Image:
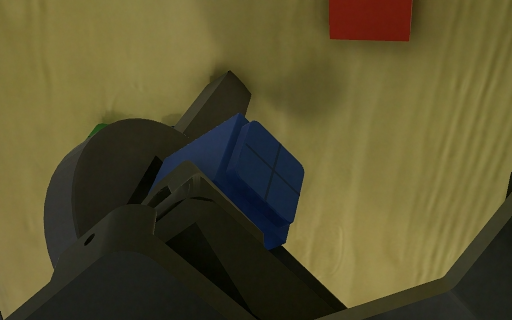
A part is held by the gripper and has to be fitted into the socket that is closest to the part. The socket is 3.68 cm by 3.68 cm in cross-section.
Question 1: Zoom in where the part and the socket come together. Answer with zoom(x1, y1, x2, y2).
zoom(30, 40, 310, 320)
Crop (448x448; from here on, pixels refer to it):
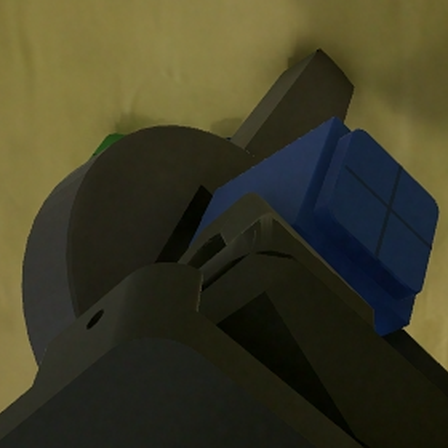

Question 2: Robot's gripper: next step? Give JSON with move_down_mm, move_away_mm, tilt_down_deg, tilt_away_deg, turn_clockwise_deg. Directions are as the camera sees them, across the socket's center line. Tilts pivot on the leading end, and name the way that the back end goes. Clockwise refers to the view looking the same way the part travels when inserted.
{"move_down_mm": -0.2, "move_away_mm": 0.3, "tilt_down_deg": 1, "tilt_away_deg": 2, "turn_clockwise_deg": 4}

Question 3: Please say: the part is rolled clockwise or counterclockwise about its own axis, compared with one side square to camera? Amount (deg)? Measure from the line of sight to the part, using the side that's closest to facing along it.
counterclockwise, 31.1°
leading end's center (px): (245, 283)
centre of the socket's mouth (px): (228, 290)
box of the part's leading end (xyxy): [165, 189, 312, 382]
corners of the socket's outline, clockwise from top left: (201, 183), (305, 287), (257, 405), (135, 294)
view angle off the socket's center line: 47.0°
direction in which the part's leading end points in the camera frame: [-0.72, 0.39, 0.58]
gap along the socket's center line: 6 mm
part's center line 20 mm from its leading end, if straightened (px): (309, 251)
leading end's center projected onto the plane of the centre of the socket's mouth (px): (228, 292)
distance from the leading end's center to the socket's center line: 0 mm
